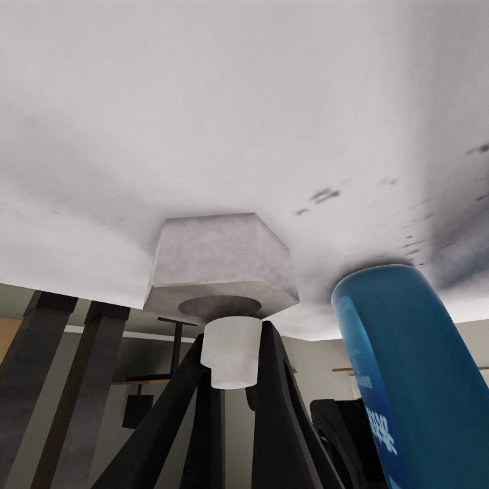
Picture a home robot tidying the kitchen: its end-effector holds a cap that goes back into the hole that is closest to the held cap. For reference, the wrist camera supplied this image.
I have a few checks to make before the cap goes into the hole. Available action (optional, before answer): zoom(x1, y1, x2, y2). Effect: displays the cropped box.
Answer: zoom(150, 250, 350, 450)
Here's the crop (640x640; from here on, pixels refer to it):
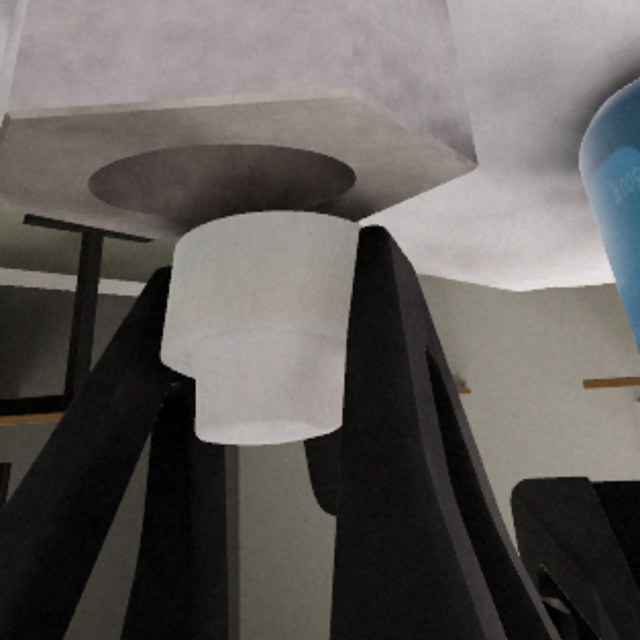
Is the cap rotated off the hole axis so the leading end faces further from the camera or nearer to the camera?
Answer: further
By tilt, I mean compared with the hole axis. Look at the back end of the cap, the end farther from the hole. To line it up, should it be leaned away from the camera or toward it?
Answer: Away
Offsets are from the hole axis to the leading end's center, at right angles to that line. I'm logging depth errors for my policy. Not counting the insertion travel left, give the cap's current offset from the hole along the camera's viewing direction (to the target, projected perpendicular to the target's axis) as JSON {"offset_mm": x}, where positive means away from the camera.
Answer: {"offset_mm": 21}
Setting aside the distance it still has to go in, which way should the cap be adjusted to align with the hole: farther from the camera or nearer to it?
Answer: Nearer
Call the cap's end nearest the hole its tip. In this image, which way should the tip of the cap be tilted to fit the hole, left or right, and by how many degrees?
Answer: Left, 2 degrees
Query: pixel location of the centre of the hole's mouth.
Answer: (224, 187)
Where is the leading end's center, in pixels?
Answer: (280, 255)
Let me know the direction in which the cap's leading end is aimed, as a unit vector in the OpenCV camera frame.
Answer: [-0.02, -0.73, 0.68]
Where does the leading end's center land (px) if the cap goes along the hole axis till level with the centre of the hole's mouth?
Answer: (279, 223)
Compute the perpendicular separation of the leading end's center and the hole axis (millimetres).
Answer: 23 mm
